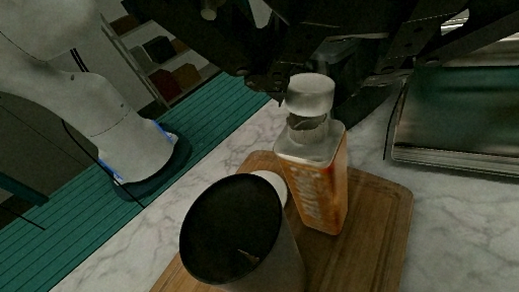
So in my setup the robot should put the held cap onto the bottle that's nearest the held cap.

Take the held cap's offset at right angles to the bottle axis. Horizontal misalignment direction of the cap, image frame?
right
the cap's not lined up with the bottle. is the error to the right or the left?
to the right
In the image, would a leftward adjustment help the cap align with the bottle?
Yes
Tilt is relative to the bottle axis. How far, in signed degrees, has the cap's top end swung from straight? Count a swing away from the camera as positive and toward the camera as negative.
+3°
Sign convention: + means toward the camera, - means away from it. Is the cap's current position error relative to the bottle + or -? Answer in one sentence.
The error is -.
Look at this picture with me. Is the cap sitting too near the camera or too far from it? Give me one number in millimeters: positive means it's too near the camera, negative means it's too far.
-7 mm
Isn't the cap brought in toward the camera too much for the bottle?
No
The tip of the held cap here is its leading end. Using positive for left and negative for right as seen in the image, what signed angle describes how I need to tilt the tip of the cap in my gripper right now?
-14°
